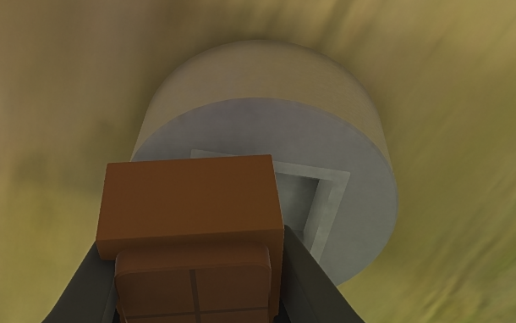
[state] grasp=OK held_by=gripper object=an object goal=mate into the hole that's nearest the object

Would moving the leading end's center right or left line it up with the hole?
Right
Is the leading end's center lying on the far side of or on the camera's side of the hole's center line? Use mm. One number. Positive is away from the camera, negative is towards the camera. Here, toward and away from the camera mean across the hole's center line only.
-19.2
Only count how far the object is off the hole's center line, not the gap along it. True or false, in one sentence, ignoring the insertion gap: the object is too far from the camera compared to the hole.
False, it is not too far from the camera.
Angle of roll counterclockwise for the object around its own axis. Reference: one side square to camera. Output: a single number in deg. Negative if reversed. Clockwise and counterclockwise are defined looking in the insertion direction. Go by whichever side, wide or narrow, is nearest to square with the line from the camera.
3
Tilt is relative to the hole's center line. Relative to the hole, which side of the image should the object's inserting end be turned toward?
Right
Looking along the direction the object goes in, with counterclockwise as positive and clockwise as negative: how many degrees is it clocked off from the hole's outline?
9°
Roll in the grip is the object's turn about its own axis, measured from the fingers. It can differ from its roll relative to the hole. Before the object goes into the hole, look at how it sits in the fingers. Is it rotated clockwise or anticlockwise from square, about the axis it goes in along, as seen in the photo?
It's rotated anticlockwise from square.
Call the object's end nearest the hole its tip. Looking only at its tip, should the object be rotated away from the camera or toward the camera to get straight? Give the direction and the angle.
Away from the camera, 3°
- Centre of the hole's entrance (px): [258, 218]
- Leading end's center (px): [195, 214]
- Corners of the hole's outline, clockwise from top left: [204, 161], [334, 180], [305, 266], [193, 251]
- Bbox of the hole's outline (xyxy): [193, 161, 334, 266]
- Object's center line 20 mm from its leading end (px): [197, 292]
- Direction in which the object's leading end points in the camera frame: [-0.08, -0.72, 0.69]
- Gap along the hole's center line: 21.0 mm
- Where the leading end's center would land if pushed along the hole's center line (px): [205, 155]
